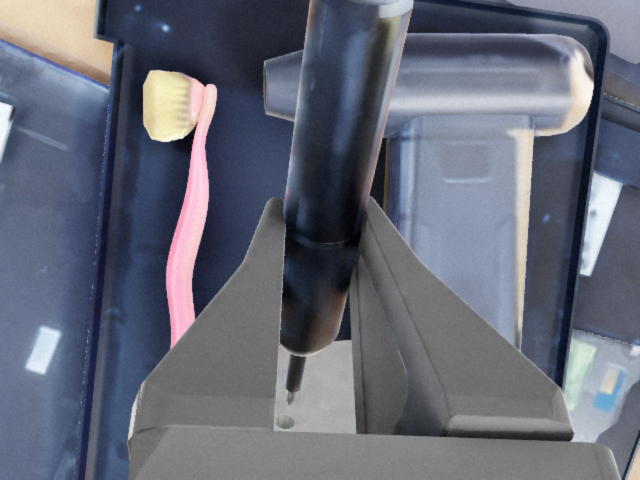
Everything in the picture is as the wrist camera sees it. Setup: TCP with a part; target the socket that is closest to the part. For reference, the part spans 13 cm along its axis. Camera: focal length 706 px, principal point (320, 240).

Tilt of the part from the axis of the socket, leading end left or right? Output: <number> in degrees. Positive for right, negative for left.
0
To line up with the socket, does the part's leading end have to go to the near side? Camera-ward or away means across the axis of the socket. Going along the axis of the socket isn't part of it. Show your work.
Leading end at (289, 404), socket at (285, 422)
Gap along the axis ≈ 9.0 mm
Pushed straight in, it lands at (285, 426)
Its miss has a component of 4.6 px to the near side
Scale that way ≈ 2.32 px/mm
Offset = 4.6 / 2.32 = 2.0 mm
Answer: no
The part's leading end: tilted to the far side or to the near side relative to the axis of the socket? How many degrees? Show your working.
If it were straight, the part would be seen about 48° from end-on
It's seen about 34° from end-on
Its rear end leans 48 - 34 = 14° to the near side, so its leading end points to the far side
Answer: far side, 14 deg
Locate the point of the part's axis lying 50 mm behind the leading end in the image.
(309, 292)
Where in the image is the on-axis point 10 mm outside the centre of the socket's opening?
(289, 397)
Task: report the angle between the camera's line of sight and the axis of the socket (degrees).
46 deg
